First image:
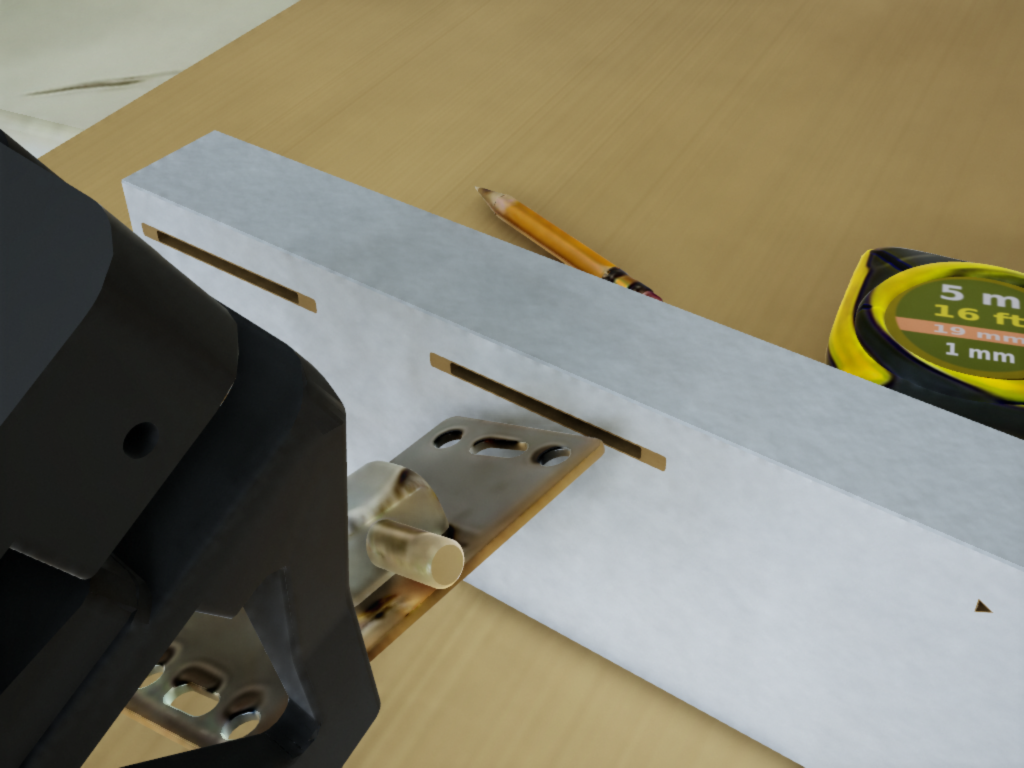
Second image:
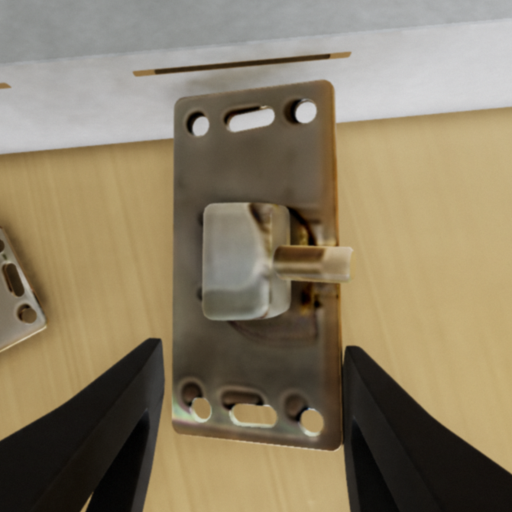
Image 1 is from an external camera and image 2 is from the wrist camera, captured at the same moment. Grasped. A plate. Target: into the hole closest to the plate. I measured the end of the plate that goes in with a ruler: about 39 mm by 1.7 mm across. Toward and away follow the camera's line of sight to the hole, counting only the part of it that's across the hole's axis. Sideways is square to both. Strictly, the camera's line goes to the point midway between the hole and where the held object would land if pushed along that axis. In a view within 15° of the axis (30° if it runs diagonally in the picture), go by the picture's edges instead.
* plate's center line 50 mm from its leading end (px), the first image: (308, 607)
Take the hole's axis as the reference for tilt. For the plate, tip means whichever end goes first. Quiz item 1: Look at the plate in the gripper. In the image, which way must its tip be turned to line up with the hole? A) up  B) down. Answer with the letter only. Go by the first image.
A
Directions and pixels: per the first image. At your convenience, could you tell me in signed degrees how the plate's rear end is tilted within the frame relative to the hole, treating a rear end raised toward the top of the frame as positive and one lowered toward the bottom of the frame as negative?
+3.2°
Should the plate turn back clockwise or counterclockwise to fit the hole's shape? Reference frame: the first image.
clockwise
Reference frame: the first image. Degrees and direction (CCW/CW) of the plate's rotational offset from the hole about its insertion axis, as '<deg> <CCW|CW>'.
23.0 CCW
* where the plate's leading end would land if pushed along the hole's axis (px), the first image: (545, 410)
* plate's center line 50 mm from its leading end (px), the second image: (251, 312)
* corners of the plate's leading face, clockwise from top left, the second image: (174, 97), (329, 74), (331, 77), (178, 99)
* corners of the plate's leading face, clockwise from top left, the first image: (451, 413), (608, 436), (611, 445), (455, 421)
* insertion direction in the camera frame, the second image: [-0.10, -0.99, 0.11]
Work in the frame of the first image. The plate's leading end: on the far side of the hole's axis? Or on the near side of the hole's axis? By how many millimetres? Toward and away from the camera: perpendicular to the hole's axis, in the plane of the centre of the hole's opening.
0 mm
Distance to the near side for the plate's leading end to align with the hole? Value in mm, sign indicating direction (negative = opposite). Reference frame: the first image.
0
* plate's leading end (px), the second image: (248, 88)
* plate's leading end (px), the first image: (526, 428)
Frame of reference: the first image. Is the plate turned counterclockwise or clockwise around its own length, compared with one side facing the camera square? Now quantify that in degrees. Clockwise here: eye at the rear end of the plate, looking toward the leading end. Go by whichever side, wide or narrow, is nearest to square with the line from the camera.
clockwise, 31.4°
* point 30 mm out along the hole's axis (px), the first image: (433, 509)
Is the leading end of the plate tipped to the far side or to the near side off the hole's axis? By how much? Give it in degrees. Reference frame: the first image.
near side, 3.8°
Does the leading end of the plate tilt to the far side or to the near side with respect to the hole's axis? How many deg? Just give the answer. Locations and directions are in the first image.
near side, 3.8°
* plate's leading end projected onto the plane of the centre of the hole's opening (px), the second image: (246, 63)
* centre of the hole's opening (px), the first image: (541, 408)
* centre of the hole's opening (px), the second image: (242, 64)
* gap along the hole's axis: 6 mm
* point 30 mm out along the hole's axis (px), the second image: (255, 194)
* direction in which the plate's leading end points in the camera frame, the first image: [0.65, -0.50, 0.57]
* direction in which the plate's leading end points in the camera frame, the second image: [-0.01, -1.00, 0.09]
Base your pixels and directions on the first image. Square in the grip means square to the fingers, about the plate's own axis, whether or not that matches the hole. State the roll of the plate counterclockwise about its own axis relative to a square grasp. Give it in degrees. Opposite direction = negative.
21.8
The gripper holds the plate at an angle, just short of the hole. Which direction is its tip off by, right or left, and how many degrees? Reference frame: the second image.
Right, 4.8 degrees
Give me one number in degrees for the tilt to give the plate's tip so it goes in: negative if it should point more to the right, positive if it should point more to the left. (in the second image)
+4.8°
